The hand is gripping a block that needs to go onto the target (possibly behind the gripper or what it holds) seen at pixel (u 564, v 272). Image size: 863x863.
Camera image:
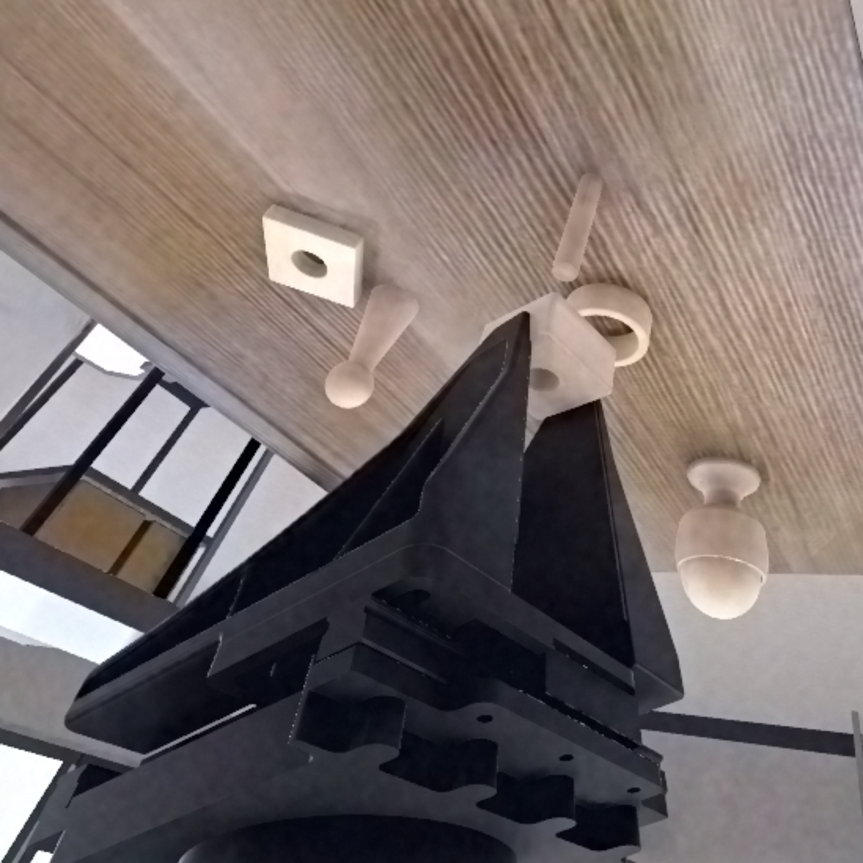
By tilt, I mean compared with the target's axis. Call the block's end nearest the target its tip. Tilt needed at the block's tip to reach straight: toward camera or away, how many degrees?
Toward, 3°

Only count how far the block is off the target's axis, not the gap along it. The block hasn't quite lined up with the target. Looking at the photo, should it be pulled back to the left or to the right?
It should be pulled back to the left.

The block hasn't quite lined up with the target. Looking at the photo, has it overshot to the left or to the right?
It has overshot to the right.

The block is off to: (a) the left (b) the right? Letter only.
b

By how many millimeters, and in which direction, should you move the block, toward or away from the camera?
2.3 mm toward the camera

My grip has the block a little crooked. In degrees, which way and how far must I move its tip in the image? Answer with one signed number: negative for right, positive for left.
-3°

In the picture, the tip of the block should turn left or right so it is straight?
right

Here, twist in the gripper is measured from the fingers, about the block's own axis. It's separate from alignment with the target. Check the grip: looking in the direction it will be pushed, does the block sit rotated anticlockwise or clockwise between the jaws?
It sits rotated anticlockwise between the jaws.

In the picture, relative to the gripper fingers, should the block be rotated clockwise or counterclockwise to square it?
It should be rotated clockwise.

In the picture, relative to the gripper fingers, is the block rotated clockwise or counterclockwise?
It's rotated counterclockwise.
